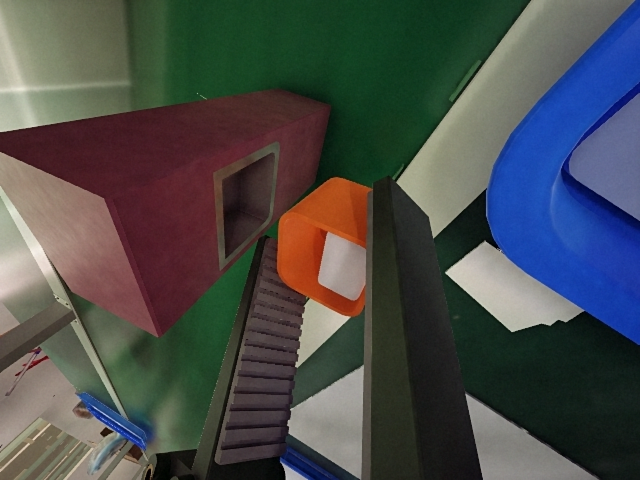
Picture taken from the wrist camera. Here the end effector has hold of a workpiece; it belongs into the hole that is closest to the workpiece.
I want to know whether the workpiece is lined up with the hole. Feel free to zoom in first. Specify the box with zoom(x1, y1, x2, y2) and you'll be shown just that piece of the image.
zoom(190, 90, 450, 350)
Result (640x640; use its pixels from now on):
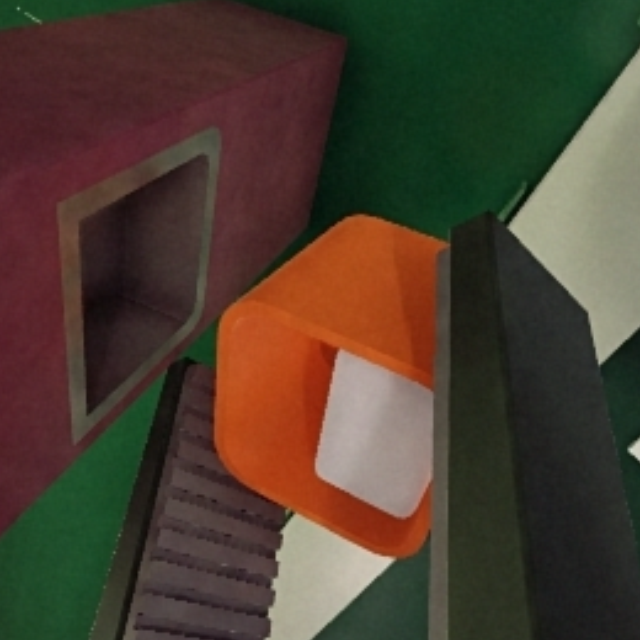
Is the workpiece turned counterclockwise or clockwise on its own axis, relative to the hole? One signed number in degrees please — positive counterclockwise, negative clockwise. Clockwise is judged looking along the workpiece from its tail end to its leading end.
2
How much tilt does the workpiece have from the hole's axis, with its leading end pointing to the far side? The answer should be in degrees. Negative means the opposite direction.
8
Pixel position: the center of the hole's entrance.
x=150, y=279
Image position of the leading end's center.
x=277, y=331
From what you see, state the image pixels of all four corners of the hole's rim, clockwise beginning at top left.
x=78, y=221, x=210, y=148, x=194, y=315, x=87, y=416
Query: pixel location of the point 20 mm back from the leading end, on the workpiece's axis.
x=395, y=383
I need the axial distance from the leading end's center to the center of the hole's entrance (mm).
22.4 mm
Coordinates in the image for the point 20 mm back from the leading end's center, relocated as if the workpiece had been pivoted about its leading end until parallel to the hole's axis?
x=399, y=380
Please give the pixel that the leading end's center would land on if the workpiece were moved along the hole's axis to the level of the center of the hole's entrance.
x=149, y=279
